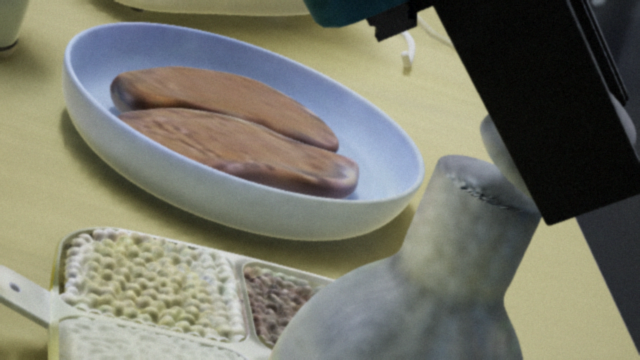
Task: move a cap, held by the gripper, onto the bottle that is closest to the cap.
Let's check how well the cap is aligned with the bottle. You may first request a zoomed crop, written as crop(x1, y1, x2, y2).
crop(360, 50, 610, 300)
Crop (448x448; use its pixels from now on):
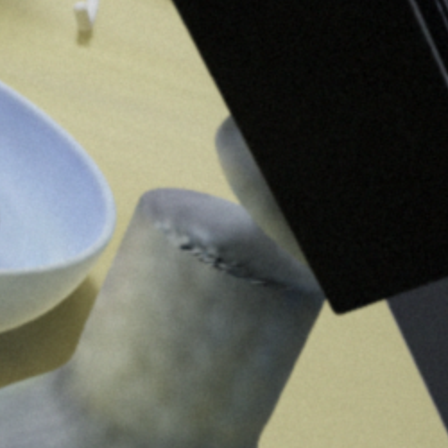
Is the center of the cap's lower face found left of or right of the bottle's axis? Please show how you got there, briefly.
Bottom at x=296, y=207, bottle at x=236, y=239
Gap along the axis ≈ 5.9 mm
Pushed straight on, it lands at x=278, y=246
Its miss has a component of 41.0 px right
Scale that way ≈ 7.8 px/mm
Offset = 41.0 / 7.8 = 5.3 mm
Answer: right
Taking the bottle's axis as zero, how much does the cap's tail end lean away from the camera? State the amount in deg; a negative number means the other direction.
-6
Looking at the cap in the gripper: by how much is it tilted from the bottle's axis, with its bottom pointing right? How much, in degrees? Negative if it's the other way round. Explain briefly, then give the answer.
Bottom at x=296, y=207
10 mm back along its center line: x=347, y=155
If it were straight, that would be at x=327, y=139
The difference has a component of 25.0 px right
At about 7.93 px/mm, that's 25.0 / 7.93 = 3.2 mm
Its tail end leans asin(3.2 / 10) = 19° that way, so its bottom points left
Answer: -19
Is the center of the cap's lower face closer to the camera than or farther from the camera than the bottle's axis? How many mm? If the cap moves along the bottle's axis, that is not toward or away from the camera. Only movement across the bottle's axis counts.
4.2 mm farther
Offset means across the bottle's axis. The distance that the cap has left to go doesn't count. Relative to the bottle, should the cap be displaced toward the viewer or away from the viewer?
Toward the viewer
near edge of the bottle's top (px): x=220, y=272
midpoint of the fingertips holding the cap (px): x=408, y=187
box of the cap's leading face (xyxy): [208, 124, 382, 293]
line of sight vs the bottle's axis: 71°
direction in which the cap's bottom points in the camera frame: [-0.58, 0.66, 0.48]
